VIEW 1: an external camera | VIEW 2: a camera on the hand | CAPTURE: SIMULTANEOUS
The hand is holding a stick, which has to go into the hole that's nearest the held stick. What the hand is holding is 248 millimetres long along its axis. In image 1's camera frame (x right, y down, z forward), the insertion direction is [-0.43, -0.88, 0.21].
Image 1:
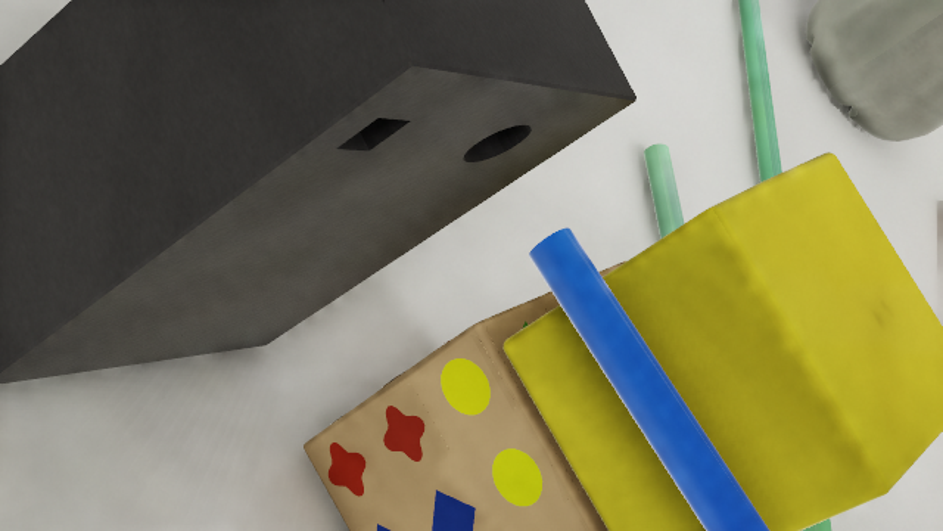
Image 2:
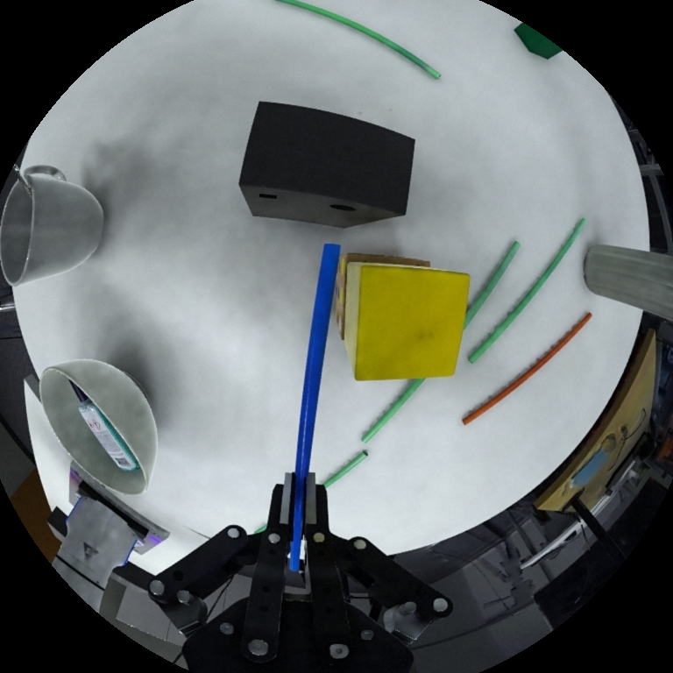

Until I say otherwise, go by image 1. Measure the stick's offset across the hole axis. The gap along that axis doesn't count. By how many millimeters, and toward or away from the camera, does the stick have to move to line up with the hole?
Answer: 3.1 mm away from the camera.

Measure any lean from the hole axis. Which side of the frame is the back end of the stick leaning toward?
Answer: Right

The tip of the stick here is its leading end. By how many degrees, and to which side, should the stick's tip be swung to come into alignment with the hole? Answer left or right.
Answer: 6.5 degrees, right

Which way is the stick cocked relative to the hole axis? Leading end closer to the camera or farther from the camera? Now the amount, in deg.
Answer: 4.8° farther

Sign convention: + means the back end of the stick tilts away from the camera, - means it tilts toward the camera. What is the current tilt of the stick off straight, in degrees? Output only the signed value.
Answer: -4.8
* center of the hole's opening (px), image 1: (497, 143)
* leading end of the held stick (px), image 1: (548, 241)
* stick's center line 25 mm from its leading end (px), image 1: (637, 375)
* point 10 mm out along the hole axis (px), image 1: (525, 198)
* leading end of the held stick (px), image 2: (332, 244)
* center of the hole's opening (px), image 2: (343, 207)
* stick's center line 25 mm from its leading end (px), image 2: (324, 298)
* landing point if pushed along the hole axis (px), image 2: (338, 206)
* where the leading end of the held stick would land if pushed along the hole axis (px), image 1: (496, 138)

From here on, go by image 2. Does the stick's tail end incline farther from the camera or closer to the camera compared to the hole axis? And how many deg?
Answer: 8.0° closer

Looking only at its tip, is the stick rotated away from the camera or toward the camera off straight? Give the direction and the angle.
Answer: Away from the camera, 8.0°
